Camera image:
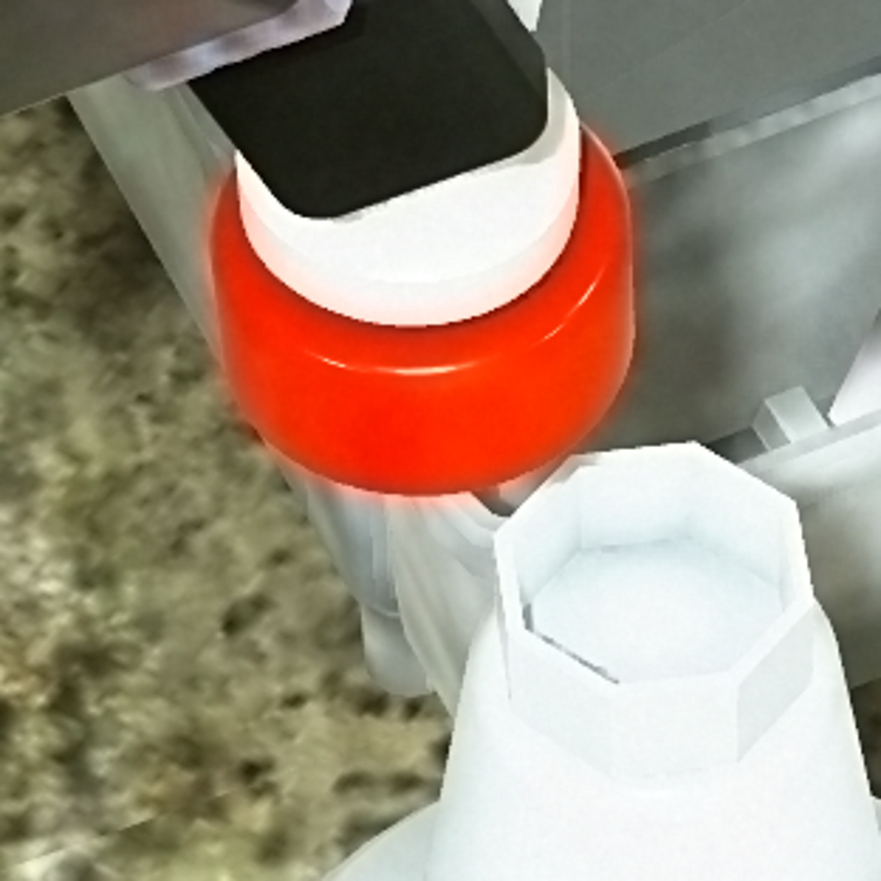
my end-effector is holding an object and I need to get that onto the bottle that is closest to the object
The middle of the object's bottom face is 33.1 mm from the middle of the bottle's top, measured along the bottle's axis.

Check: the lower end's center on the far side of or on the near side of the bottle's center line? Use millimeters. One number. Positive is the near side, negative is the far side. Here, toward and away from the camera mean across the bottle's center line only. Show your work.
Lower end at (427,331), bottle at (652,568)
Gap along the axis ≈ 33.1 mm
Pushed straight on, it lands at (439,580)
Its miss has a component of 5.4 px to the near side
Scale that way ≈ 9.6 px/mm
Offset = 5.4 / 9.6 = 0.6 mm
Answer: 0.6
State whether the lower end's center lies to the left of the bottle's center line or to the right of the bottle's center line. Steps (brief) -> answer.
Lower end at (427,331), bottle at (652,568)
Gap along the axis ≈ 33.1 mm
Pushed straight on, it lands at (439,580)
Its miss has a component of 213.3 px left
Scale that way ≈ 11.97 px/mm
Offset = 213.3 / 11.97 = 17.8 mm
Answer: left
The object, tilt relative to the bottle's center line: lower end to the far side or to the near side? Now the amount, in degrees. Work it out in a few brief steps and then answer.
If it were straight, the object would be seen about 39° from end-on
It's seen about 39° from end-on
Its top leans 39 - 39 = 0°
Answer: 0°
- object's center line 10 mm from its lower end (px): (421,251)
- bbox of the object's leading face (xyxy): [220, 172, 633, 495]
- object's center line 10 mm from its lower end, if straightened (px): (423,251)
